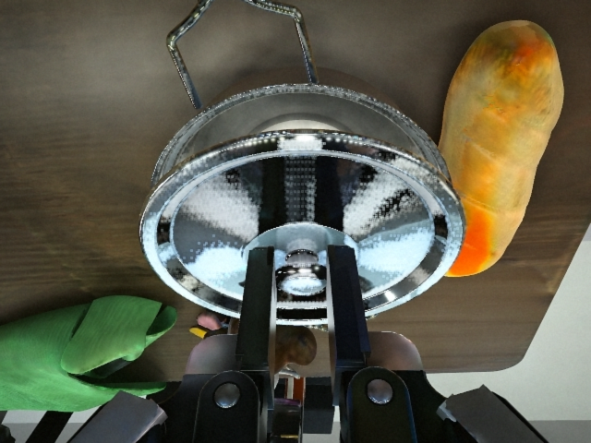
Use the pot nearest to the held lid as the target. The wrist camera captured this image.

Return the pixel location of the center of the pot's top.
(300, 226)

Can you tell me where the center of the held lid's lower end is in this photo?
(301, 249)

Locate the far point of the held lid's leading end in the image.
(299, 310)

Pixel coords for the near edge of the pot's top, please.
(303, 82)

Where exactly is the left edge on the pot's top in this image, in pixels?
(152, 223)

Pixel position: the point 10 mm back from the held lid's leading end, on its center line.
(302, 276)

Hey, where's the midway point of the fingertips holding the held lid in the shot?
(302, 267)

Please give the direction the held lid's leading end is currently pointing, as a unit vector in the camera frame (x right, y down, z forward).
[-0.01, -0.78, 0.63]

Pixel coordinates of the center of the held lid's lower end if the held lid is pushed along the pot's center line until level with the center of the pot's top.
(302, 227)

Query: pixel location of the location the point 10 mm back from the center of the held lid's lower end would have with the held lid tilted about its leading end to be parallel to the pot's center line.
(301, 273)

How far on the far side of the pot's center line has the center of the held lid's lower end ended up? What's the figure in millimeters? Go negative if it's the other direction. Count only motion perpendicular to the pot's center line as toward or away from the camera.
0

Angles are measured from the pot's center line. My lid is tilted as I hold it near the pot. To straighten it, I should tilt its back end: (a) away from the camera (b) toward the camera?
b

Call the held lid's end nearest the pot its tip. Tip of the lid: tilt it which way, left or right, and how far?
2° to the right

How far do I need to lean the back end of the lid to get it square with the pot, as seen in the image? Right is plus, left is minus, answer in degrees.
-2°
